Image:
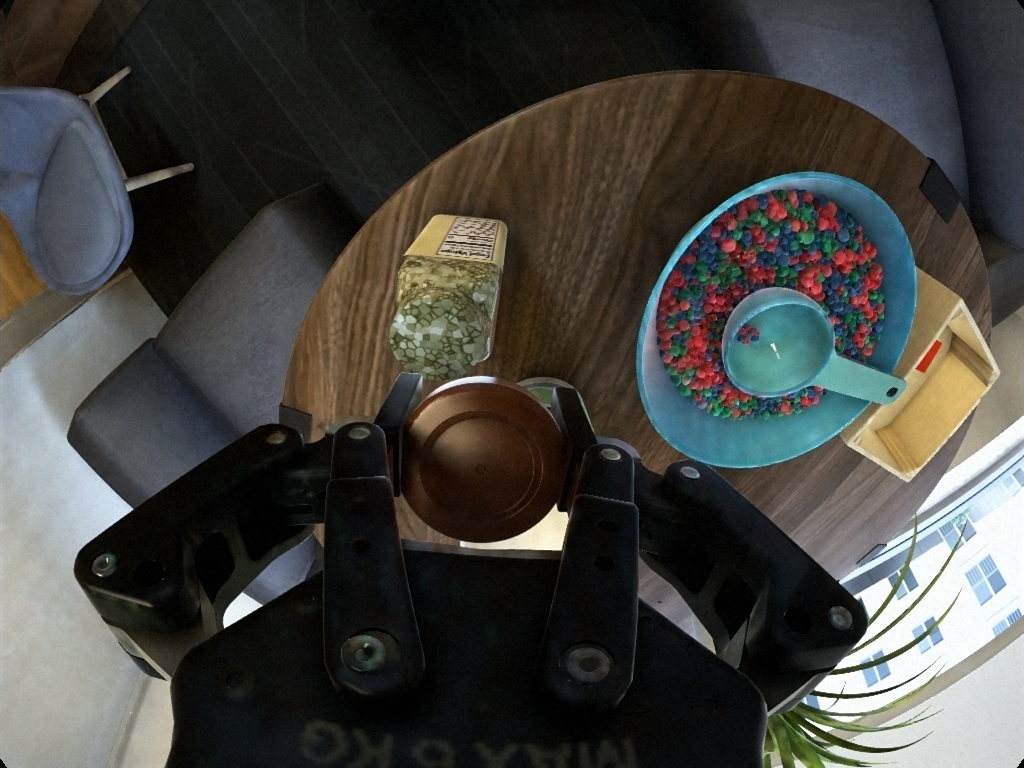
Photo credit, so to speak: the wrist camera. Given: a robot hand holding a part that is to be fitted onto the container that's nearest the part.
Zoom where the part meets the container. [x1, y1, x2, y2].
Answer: [260, 170, 670, 580]
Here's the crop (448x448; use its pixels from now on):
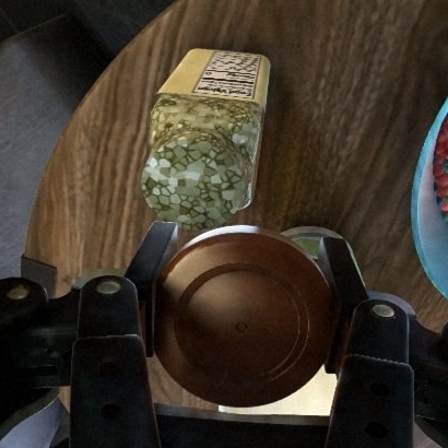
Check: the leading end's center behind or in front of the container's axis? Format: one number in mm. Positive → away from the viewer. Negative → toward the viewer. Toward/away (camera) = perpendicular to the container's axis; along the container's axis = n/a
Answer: 3.7
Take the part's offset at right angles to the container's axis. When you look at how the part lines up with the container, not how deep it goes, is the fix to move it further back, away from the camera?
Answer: No
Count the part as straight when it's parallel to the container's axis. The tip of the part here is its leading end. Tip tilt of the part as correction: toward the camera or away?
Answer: As correction, the tip should be tilted 26.4° toward the camera.
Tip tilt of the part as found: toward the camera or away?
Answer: As found, the tip is tilted 26.4° away from the camera.
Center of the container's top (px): (190, 190)
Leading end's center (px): (242, 311)
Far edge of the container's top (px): (182, 234)
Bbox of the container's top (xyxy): [136, 139, 247, 235]
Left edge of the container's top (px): (135, 178)
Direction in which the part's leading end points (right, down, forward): [-0.04, -0.16, 0.99]
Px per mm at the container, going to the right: 3.1
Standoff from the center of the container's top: 45.4 mm
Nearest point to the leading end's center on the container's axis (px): (160, 283)
